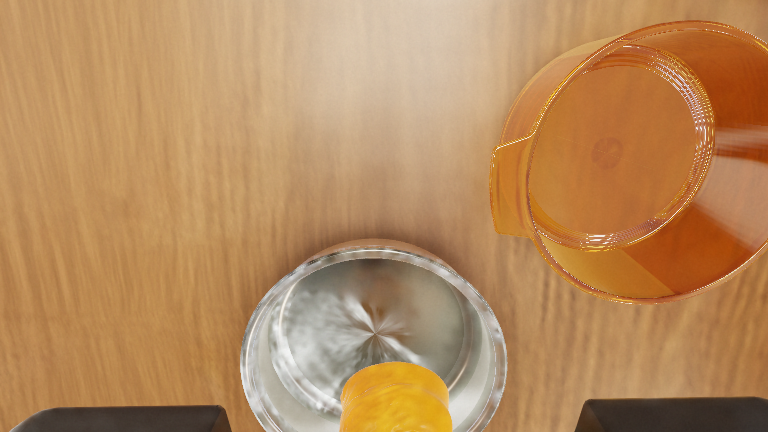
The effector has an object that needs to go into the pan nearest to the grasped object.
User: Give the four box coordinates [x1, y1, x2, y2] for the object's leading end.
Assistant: [341, 360, 448, 429]

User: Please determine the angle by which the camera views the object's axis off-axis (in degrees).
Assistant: 52°

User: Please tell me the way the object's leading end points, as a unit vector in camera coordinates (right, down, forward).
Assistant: [0.00, -0.52, 0.85]

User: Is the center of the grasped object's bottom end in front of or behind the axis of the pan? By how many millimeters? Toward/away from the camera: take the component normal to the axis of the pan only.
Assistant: Behind, 5.1 mm

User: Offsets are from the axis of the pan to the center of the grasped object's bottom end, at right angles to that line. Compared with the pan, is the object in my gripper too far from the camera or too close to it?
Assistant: It's too far from the camera.

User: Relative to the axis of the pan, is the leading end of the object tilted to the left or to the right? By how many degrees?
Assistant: 0°

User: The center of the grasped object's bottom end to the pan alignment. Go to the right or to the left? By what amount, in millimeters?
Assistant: Left, 7.5 mm

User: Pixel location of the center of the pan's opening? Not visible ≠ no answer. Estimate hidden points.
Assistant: [373, 373]

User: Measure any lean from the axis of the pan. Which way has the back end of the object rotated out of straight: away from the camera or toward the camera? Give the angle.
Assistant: Away from the camera, 15°

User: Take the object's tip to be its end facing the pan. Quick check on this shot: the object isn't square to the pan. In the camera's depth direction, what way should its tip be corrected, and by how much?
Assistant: Away from the camera, 15°

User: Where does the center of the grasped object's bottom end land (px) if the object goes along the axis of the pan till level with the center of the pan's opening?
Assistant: [394, 385]

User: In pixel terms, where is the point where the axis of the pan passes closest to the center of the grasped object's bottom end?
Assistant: [373, 384]

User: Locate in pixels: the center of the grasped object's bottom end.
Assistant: [394, 396]

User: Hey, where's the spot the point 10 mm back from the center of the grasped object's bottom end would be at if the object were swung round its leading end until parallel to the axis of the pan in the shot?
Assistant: [395, 416]

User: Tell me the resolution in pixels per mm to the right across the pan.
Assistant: 2.8

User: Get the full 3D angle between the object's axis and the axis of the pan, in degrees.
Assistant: 15°
